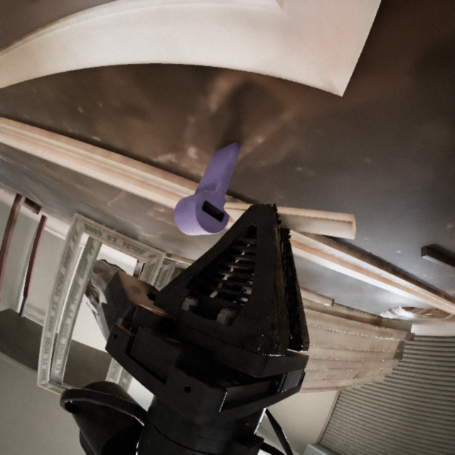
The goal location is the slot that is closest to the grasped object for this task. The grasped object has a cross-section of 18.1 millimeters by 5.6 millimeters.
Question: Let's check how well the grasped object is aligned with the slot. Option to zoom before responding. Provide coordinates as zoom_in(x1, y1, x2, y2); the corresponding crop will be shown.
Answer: zoom_in(160, 110, 350, 300)
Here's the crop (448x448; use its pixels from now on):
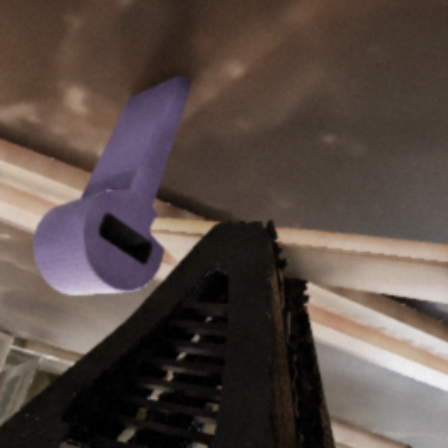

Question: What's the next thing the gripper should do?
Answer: Swing the grasped object's rear end 12° up in the image and 6° closer to the camera, pivoting on its leading end. Turn it 3° counterclockwise, as seen from its rear end. Shift the grasped object 2.6 mm up in the image and 2.1 mm farther from the camera. Then push it straight in.
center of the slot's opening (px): (126, 239)
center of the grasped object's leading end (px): (169, 240)
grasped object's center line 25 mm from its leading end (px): (243, 249)
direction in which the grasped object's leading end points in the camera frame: [-0.76, -0.13, 0.64]
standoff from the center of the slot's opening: 21.6 mm
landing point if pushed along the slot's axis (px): (122, 248)
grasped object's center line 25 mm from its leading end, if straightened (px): (236, 230)
